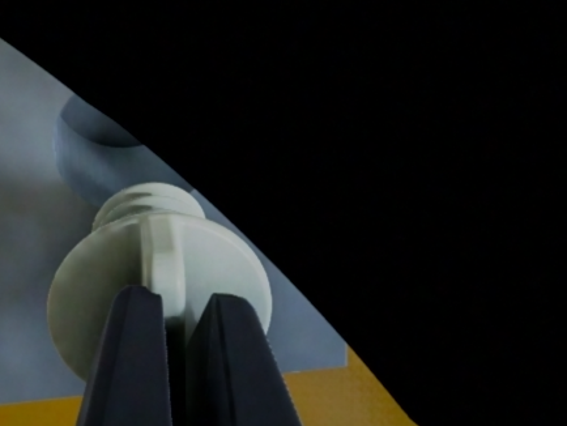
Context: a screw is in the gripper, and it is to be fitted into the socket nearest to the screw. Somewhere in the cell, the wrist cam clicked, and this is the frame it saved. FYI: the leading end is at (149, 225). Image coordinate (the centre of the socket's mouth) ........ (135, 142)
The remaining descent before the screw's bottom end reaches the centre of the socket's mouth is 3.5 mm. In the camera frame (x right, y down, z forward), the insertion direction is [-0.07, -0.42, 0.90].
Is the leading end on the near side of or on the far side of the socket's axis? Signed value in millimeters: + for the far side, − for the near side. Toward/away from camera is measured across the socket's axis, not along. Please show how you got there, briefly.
Leading end at (149, 225), socket at (135, 142)
Gap along the axis ≈ 3.5 mm
Pushed straight in, it lands at (146, 206)
Its miss has a component of 65.0 px to the far side
Scale that way ≈ 8.25 px/mm
Offset = 65.0 / 8.25 = 7.9 mm
Final answer: 7.9
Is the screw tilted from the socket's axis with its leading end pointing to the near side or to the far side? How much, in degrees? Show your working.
If it were straight, the screw would be seen about 34° from end-on
It's seen about 31° from end-on
Its tail end leans 34 - 31 = 3° to the near side, so its leading end points to the far side
Final answer: far side, 3°
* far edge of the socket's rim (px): (147, 212)
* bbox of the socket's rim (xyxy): [52, 67, 218, 212]
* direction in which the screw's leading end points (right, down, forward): [-0.05, -0.39, 0.92]
